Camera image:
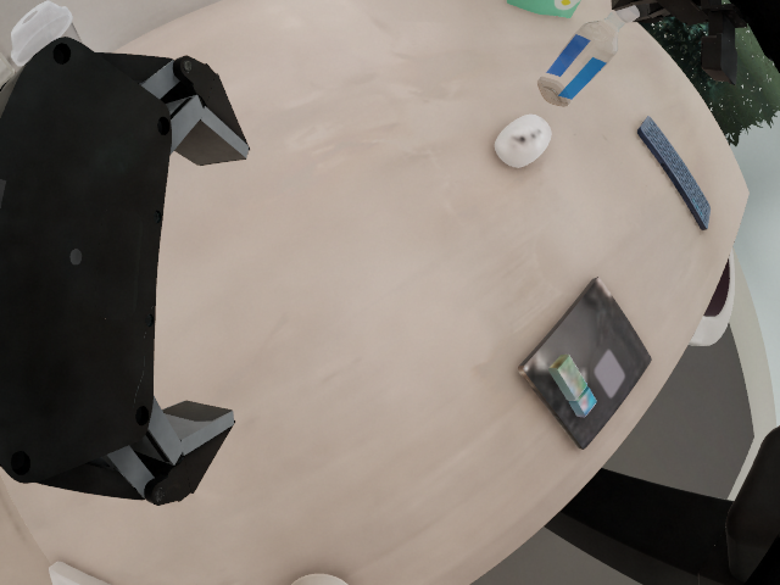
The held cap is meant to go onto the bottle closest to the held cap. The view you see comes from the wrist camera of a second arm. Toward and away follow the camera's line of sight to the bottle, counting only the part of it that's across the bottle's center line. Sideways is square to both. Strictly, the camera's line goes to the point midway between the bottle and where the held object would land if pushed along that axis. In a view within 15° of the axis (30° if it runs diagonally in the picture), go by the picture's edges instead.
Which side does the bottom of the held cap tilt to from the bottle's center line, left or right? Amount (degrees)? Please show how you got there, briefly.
Bottom at (621, 14)
20 mm back along its center line: (630, 8)
If it were straight, that would be at (629, 6)
The difference has a component of 2.5 px right
At about 0.72 px/mm, that's 2.5 / 0.72 = 3.5 mm
Its top leans asin(3.5 / 20) = 10° that way, so its bottom points left
Answer: 10° left

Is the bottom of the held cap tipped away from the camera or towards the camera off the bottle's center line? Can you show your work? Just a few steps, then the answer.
If it were straight, the held cap would be seen about 77° from end-on
It's seen about 66° from end-on
Its top leans 77 - 66 = 11° towards the camera, so its bottom points away from the camera
Answer: Away

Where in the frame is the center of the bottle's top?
(617, 18)

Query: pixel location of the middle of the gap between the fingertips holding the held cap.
(622, 8)

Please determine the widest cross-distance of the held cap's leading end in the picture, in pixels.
20

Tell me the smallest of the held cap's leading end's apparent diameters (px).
7

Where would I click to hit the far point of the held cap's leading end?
(624, 12)

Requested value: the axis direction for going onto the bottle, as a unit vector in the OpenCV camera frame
[-0.19, 0.19, 0.96]

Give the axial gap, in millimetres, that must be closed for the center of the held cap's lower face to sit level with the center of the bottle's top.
8.8 mm

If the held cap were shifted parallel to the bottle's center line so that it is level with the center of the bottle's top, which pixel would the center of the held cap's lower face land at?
(618, 18)

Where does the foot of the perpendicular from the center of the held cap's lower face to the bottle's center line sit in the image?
(621, 14)
